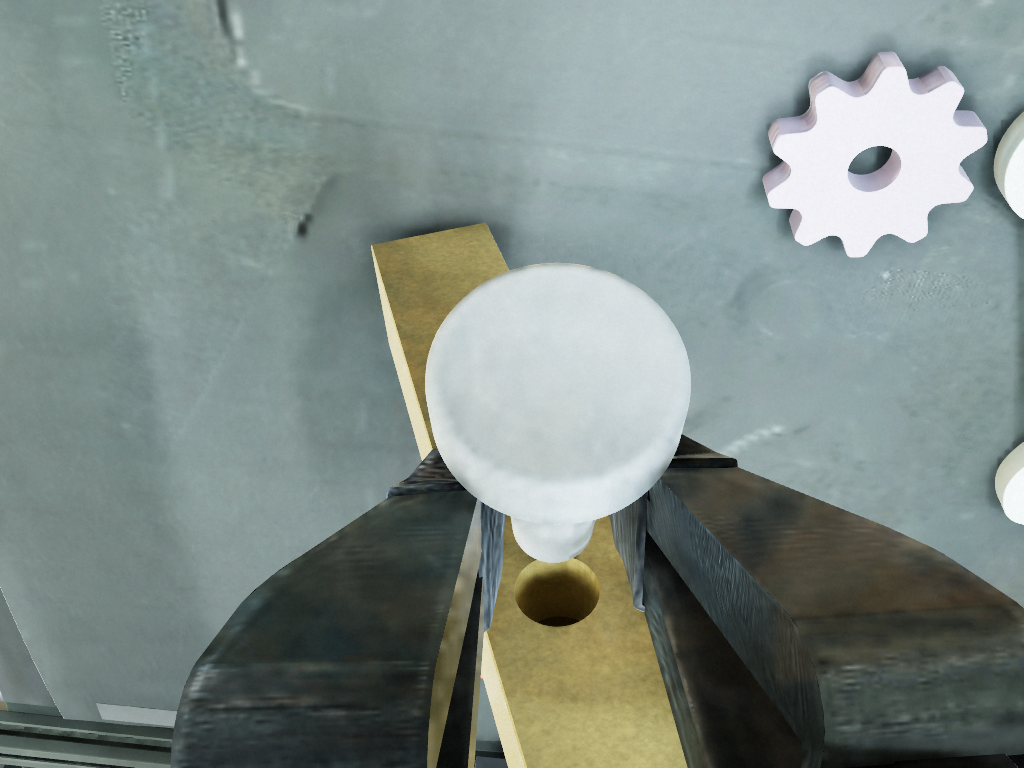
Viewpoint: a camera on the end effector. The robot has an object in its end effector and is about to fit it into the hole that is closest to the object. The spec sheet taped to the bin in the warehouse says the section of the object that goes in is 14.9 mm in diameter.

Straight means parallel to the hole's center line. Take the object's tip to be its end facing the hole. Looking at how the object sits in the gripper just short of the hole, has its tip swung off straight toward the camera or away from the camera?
Its tip has swung 21° away from the camera.

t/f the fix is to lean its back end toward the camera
false

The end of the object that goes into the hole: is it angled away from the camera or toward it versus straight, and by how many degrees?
Away from the camera, 21°
